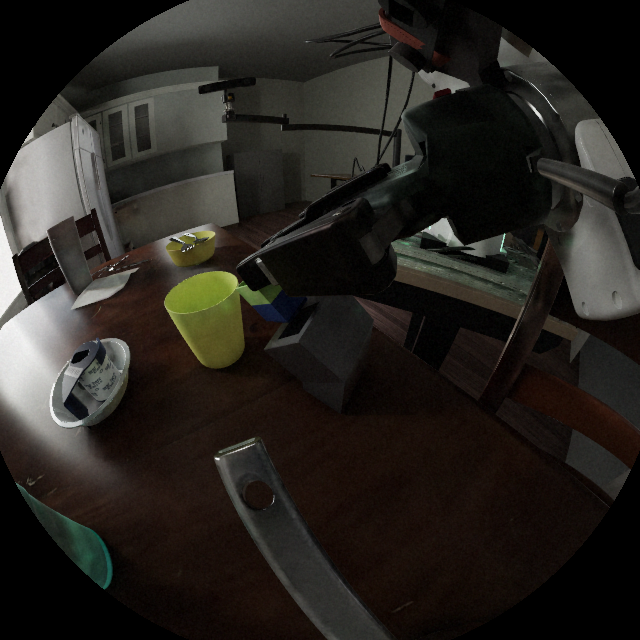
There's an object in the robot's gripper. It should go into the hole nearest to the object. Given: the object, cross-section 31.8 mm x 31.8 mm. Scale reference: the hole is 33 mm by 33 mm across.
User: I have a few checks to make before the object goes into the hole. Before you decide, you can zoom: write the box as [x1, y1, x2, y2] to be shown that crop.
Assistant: [250, 260, 350, 360]
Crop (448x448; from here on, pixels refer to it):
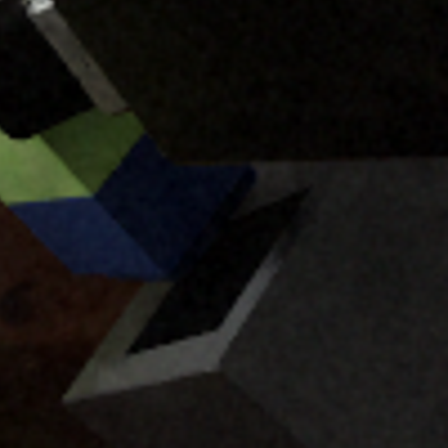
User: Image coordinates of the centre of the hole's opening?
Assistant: [215, 273]
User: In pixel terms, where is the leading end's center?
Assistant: [182, 227]
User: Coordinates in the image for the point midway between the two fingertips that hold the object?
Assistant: [31, 25]
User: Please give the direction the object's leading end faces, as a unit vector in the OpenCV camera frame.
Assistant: [0.55, 0.66, 0.51]
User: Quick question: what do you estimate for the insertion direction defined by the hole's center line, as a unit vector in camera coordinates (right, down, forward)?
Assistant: [0.67, 0.66, 0.34]
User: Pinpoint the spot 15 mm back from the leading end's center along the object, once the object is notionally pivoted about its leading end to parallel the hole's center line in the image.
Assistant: [124, 170]
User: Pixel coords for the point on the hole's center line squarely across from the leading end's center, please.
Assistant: [186, 245]
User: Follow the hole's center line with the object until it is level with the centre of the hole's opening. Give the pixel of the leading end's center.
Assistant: [209, 253]
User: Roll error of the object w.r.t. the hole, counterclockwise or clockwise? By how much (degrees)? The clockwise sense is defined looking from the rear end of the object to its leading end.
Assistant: 5° clockwise
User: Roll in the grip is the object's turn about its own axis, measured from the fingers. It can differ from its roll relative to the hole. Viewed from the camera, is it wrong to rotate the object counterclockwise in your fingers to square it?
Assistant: No
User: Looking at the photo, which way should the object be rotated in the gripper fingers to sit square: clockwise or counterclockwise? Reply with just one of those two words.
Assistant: counterclockwise
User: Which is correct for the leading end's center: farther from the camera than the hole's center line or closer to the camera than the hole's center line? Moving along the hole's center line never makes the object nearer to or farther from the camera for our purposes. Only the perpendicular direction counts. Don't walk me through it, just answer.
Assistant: Farther
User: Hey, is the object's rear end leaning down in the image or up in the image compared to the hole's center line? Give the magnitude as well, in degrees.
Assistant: 4° up
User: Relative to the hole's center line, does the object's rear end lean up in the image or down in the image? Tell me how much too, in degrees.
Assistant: 4° up
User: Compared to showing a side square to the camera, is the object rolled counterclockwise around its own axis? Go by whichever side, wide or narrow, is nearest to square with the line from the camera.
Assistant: Yes
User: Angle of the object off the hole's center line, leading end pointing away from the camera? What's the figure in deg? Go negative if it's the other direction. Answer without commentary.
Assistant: +11
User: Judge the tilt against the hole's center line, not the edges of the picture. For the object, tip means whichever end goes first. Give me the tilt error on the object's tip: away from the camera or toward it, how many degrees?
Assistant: Away from the camera, 11°
